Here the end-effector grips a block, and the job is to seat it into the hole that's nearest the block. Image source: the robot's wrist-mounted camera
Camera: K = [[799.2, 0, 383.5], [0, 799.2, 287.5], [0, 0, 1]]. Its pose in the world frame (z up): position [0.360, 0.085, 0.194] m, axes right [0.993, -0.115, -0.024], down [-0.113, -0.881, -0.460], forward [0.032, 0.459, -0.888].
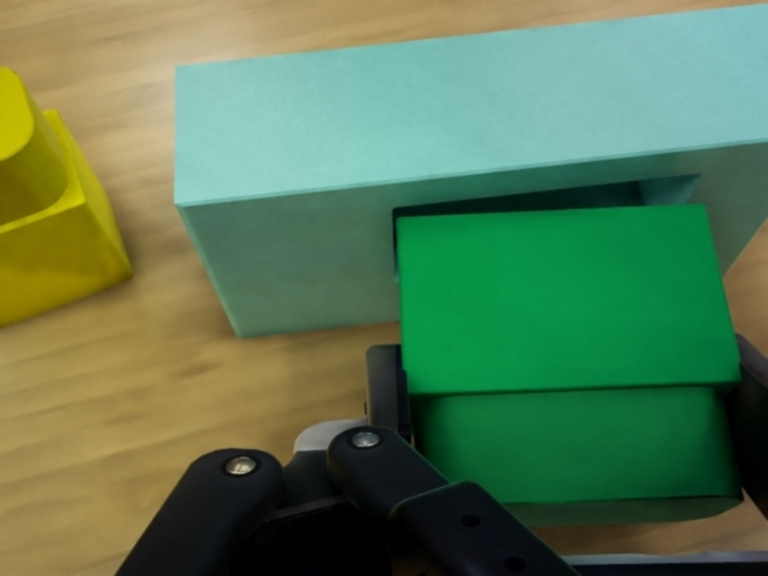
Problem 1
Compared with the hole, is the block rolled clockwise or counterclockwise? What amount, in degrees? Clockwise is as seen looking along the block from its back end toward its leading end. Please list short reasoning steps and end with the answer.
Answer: Across its leading end, its midline runs from (397, 252) to (683, 239)
Matched to the hole, that would run from (397, 251) to (682, 240)
So it's rolled about 1° counterclockwise
So: 1 deg counterclockwise
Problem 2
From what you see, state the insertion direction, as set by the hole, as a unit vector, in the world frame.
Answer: [0.00, 1.00, 0.00]
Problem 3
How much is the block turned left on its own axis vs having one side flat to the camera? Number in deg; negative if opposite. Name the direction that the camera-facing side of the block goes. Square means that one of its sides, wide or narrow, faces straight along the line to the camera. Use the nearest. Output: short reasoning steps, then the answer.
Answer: Across its leading end, its midline runs from (397, 252) to (683, 239)
Square to the camera, that would run from (400, 264) to (689, 226)
So it's rolled about 11° right
So: -11
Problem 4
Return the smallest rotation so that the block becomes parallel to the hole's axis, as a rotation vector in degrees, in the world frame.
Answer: [-2, 0, 5]
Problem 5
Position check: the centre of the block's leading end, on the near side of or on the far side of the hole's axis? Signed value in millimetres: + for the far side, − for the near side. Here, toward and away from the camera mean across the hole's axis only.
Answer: -0.3
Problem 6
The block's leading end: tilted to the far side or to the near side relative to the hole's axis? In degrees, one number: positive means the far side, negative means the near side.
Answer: -1
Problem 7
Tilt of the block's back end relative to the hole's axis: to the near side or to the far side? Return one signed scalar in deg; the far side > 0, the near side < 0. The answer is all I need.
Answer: 1
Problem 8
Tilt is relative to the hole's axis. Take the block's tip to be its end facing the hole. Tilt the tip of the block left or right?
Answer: Left
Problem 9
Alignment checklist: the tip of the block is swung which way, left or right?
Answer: right
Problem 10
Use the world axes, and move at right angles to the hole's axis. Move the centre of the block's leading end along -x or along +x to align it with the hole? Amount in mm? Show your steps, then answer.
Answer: Move right ≈ 0.1 mm, along [0.97, 0.00, 0.26]
Move to the far side ≈ 0.3 mm, along [0.26, 0.00, -0.97]
x: 0.1 × 0.97 + 0.3 × 0.26 = 0.2 mm
So: 0.2 mm +x
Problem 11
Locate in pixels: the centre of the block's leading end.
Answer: (539, 245)
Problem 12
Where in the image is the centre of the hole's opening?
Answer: (537, 232)
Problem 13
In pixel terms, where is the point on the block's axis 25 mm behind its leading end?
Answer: (553, 351)
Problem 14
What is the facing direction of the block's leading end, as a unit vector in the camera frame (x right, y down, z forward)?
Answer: [-0.03, -0.91, 0.42]
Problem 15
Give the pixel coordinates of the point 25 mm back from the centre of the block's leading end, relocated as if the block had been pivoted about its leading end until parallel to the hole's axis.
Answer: (564, 348)
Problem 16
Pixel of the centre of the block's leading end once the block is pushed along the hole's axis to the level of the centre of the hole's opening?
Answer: (536, 231)
